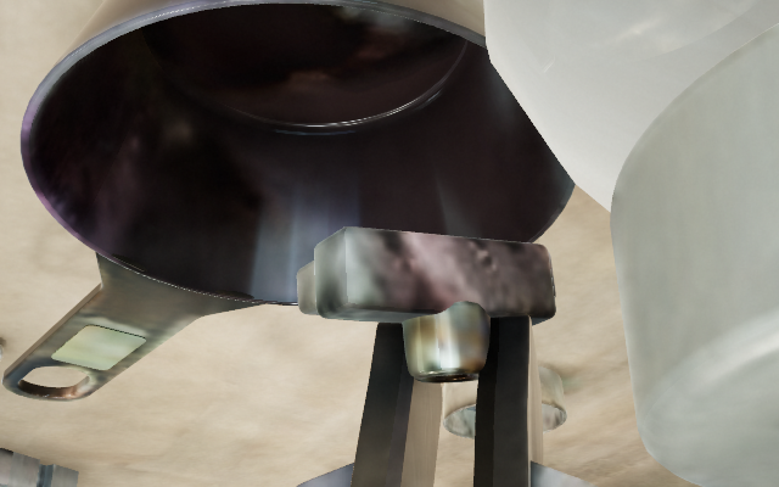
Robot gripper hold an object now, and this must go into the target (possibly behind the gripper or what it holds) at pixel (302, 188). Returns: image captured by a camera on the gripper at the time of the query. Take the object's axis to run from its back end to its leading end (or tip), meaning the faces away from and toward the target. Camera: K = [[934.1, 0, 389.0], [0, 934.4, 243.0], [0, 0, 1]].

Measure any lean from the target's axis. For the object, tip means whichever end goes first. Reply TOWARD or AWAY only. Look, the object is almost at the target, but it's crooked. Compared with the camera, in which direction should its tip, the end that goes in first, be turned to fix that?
AWAY

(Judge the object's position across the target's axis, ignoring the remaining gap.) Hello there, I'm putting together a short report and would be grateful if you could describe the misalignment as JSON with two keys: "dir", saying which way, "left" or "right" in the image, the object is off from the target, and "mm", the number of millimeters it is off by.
{"dir": "right", "mm": 18.7}

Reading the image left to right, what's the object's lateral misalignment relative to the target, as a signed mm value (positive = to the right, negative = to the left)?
+18.7 mm

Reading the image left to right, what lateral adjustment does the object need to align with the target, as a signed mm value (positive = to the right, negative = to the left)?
-18.7 mm

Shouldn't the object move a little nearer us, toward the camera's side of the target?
No

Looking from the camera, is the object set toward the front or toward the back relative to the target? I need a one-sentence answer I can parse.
It is set toward the front.

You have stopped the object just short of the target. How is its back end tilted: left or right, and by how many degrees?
Right, 4°

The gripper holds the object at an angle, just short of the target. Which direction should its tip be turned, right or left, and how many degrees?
Right, 4 degrees

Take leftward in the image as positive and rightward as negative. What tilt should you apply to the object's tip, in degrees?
-4°
